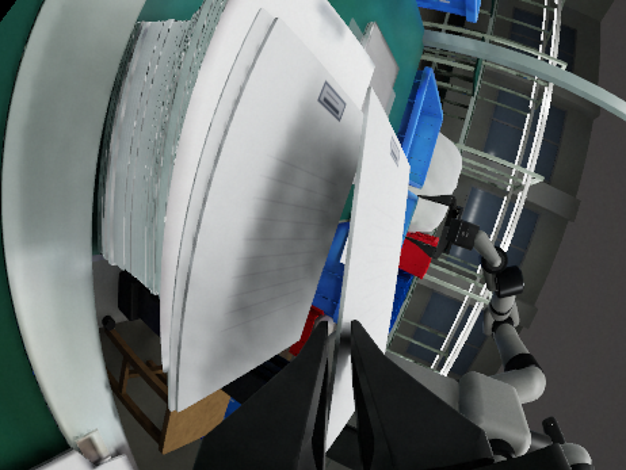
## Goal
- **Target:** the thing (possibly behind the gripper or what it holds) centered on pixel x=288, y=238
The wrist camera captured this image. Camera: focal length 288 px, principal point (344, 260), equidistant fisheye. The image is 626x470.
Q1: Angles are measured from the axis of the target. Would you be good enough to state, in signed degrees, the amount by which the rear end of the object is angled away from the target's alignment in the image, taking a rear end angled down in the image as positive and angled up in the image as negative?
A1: -13°
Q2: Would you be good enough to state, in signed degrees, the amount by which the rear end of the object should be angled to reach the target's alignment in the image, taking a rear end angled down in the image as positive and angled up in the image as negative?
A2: +13°
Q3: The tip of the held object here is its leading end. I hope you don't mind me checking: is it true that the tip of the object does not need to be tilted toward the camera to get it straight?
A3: No
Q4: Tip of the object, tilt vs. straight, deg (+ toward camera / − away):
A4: -3°
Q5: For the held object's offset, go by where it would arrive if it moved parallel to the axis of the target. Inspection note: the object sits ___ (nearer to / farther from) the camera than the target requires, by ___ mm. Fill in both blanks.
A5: Farther from, 34.3 mm
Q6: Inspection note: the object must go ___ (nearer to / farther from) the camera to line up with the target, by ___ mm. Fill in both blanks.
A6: Nearer to, 34.3 mm
